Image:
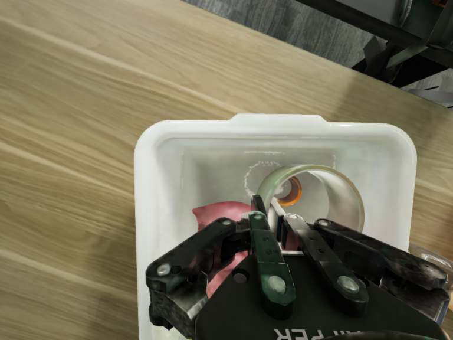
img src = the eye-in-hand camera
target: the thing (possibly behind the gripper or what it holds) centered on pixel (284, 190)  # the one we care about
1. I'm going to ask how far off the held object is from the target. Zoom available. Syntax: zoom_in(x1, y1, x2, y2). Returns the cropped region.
zoom_in(250, 150, 360, 260)
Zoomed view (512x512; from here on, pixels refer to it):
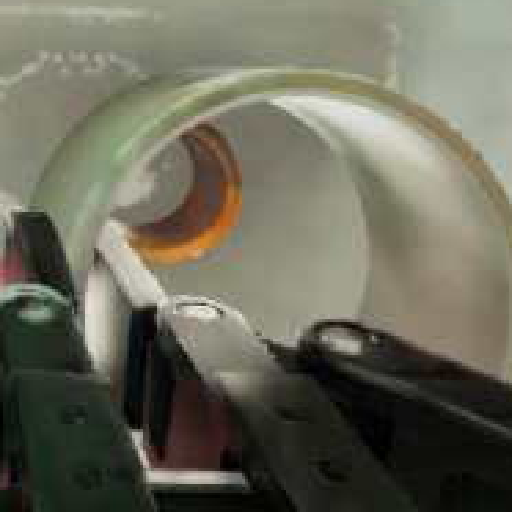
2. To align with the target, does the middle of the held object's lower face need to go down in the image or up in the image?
up
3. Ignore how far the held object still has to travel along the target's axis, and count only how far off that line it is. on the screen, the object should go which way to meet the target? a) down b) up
b
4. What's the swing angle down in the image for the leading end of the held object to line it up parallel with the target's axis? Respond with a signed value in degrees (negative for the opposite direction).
-3
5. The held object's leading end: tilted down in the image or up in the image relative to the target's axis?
down
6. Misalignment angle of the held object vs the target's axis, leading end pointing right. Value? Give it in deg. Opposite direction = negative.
0
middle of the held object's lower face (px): (205, 256)
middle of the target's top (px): (160, 188)
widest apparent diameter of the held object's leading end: 376 px
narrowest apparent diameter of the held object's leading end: 365 px
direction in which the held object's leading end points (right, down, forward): [0.01, -0.04, 1.00]
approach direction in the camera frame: [0.01, -0.09, 1.00]
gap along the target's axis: 49 mm
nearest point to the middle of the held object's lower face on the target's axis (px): (226, 231)
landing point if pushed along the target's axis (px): (143, 208)
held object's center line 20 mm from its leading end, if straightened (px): (240, 283)
